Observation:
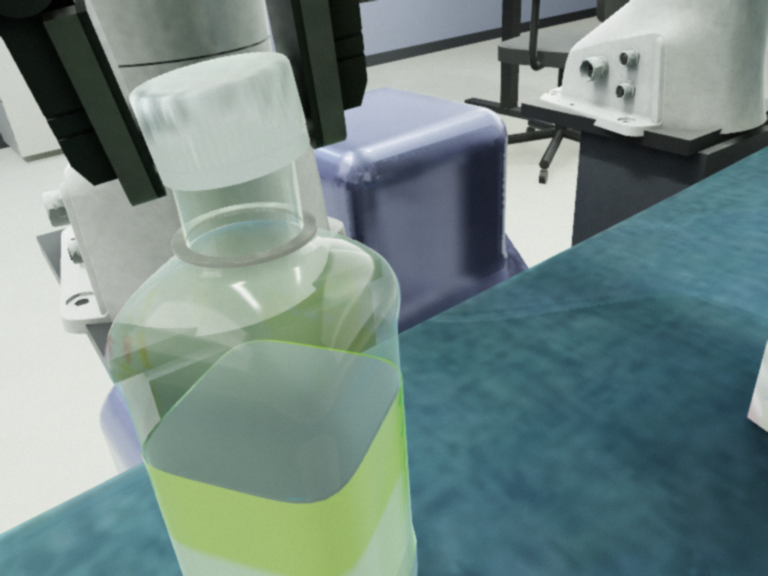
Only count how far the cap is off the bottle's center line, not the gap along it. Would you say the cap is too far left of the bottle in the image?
No
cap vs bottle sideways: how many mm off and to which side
0.9 mm, right
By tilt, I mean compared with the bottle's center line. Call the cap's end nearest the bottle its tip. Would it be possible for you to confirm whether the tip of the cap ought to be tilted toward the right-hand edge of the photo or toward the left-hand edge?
It ought to be tilted toward the left-hand edge.
